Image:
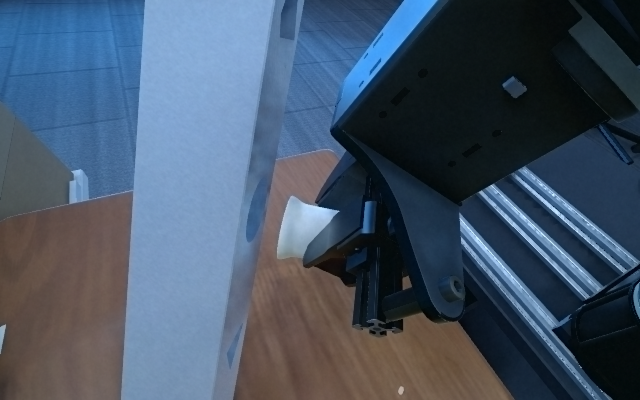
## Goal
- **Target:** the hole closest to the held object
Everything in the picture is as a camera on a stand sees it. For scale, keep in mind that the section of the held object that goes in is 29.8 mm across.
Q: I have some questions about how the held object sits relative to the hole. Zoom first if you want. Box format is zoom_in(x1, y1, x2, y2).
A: zoom_in(180, 160, 350, 330)
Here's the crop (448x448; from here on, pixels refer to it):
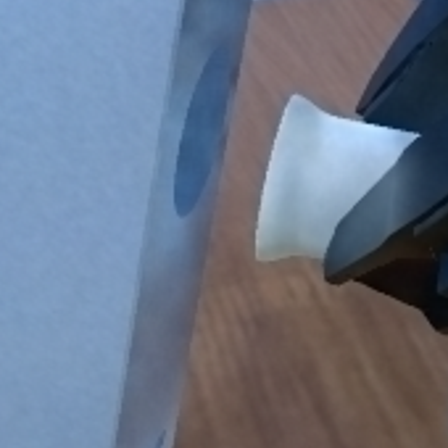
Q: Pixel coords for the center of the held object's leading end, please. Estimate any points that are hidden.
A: (277, 176)
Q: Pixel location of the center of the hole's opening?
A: (204, 131)
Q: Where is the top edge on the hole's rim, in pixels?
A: (225, 46)
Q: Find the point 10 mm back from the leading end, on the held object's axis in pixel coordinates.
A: (332, 188)
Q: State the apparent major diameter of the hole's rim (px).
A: 178 px
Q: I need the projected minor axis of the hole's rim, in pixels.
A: 38 px
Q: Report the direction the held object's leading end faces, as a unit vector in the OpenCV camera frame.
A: [-0.98, -0.20, 0.02]
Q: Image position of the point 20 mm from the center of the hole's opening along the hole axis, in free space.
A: (314, 156)
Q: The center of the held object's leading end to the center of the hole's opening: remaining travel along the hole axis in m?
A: 0.0143 m
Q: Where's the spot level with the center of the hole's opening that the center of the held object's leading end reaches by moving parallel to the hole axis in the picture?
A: (198, 158)
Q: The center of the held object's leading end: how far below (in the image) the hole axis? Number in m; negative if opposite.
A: 0.0049
